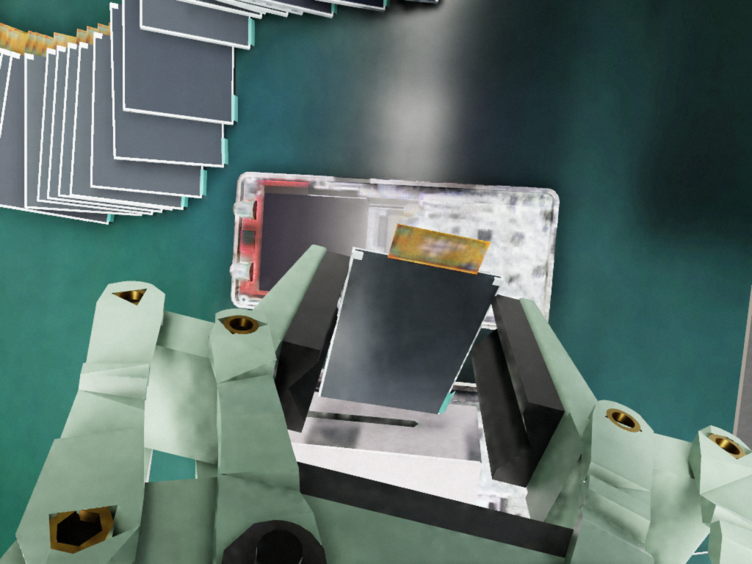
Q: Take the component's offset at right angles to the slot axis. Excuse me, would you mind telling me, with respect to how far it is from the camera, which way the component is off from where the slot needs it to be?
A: Too near the camera
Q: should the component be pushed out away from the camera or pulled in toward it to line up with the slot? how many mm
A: pushed out away from the camera, 4.5 mm
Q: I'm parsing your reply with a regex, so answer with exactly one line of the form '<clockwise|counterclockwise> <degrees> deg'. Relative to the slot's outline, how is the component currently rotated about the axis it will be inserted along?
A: counterclockwise 7 deg
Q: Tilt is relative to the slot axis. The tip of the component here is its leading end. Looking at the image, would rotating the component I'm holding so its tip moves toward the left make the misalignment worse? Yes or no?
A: Yes
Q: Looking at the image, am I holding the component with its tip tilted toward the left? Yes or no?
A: Yes
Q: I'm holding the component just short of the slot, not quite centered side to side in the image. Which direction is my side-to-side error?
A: Rightward.
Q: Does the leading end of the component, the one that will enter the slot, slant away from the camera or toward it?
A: away
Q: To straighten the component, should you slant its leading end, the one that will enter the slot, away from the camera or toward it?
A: toward
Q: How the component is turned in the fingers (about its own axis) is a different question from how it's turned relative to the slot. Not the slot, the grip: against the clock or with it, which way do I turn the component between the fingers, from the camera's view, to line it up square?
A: with
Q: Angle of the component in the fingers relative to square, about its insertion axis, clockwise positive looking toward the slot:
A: -7°
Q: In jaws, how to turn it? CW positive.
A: +7°
